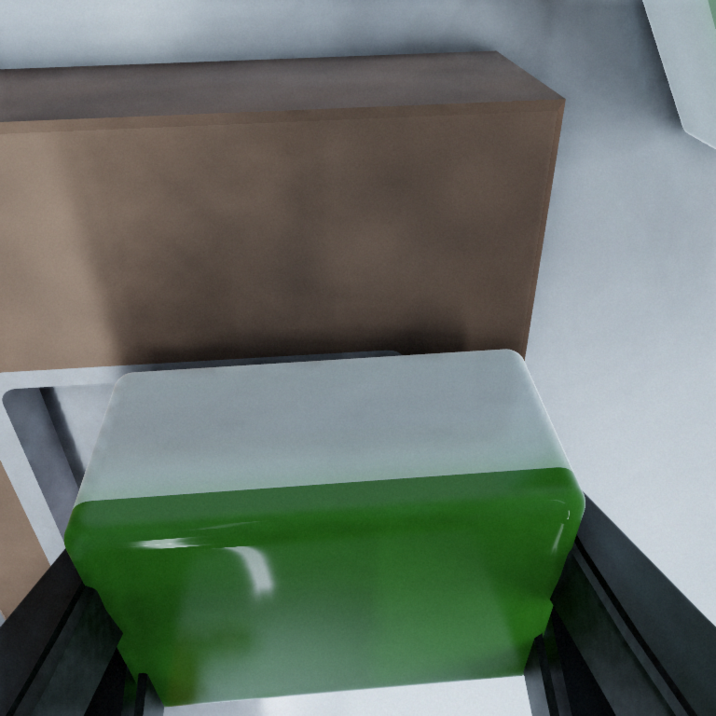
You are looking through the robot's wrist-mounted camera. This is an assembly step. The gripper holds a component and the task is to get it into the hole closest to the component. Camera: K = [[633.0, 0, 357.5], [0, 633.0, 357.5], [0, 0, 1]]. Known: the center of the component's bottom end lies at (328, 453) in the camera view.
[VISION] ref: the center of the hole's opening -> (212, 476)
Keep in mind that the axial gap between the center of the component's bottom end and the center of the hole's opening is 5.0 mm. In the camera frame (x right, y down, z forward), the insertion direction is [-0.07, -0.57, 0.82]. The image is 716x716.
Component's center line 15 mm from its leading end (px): (332, 540)
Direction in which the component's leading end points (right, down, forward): [-0.08, -0.62, 0.78]
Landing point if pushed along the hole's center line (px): (327, 430)

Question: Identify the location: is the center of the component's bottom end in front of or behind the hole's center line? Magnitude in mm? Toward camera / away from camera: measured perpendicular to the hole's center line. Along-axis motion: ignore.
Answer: 10.9 mm in front

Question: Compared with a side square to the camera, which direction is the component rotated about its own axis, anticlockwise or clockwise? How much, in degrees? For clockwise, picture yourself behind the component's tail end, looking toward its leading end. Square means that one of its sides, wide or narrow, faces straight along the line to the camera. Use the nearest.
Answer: 0.7 degrees anticlockwise

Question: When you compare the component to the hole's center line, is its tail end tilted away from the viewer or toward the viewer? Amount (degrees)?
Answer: 3.8 degrees away

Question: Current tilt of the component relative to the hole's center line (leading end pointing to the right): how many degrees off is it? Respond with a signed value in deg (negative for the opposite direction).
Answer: -0.9
